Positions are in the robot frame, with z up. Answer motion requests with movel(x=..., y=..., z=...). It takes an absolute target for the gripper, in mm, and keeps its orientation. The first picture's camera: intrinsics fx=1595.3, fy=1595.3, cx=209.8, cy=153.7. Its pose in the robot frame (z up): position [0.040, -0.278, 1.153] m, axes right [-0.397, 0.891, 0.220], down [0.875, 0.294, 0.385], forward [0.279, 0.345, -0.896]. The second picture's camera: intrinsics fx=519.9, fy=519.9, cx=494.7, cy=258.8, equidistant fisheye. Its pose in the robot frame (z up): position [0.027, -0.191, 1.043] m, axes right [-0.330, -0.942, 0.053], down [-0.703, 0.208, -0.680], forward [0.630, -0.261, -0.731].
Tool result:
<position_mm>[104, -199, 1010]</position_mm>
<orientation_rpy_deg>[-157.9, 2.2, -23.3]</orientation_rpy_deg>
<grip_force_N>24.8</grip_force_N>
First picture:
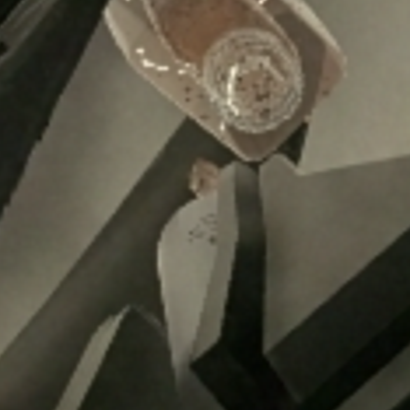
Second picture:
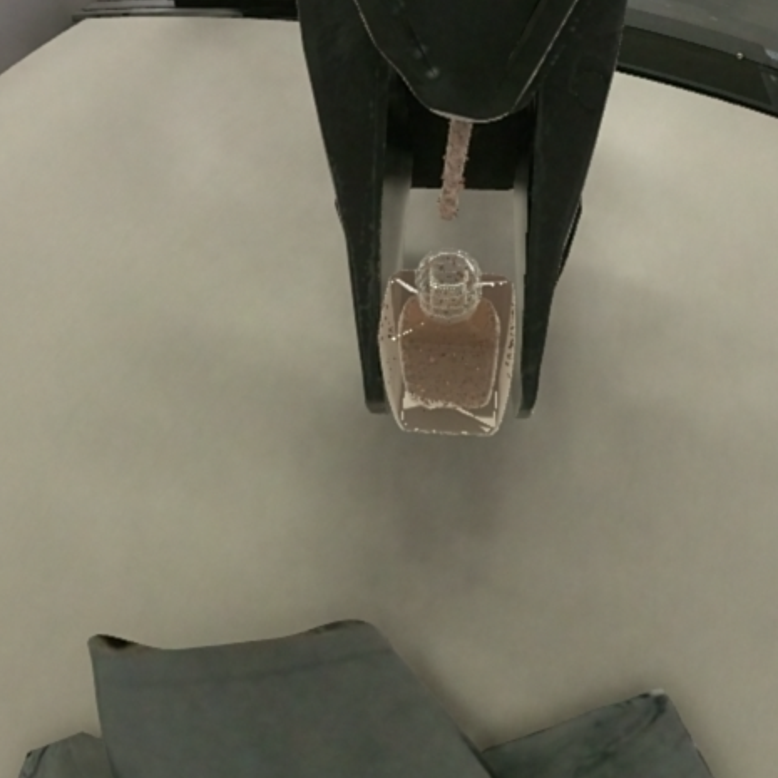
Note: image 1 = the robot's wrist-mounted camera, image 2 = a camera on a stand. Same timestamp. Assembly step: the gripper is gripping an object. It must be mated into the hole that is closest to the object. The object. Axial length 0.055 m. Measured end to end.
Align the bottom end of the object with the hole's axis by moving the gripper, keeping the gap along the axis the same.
movel(x=93, y=-196, z=1010)
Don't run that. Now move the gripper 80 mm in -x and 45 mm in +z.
movel(x=24, y=-199, z=1055)
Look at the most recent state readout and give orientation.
[-157.9, 2.2, -23.3]
